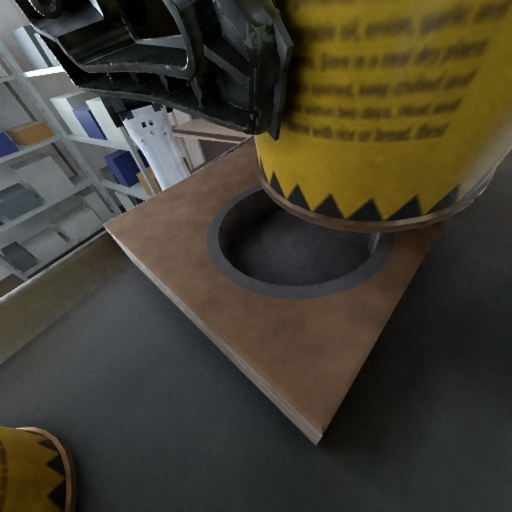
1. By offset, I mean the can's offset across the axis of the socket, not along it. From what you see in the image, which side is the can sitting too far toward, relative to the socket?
The right
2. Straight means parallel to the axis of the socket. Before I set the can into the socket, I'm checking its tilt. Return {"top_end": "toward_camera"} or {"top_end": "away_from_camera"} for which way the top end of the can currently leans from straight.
{"top_end": "toward_camera"}
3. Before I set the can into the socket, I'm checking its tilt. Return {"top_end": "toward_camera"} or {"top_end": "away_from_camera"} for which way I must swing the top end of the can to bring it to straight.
{"top_end": "away_from_camera"}
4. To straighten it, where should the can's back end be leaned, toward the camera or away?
It should be leaned away from the camera.
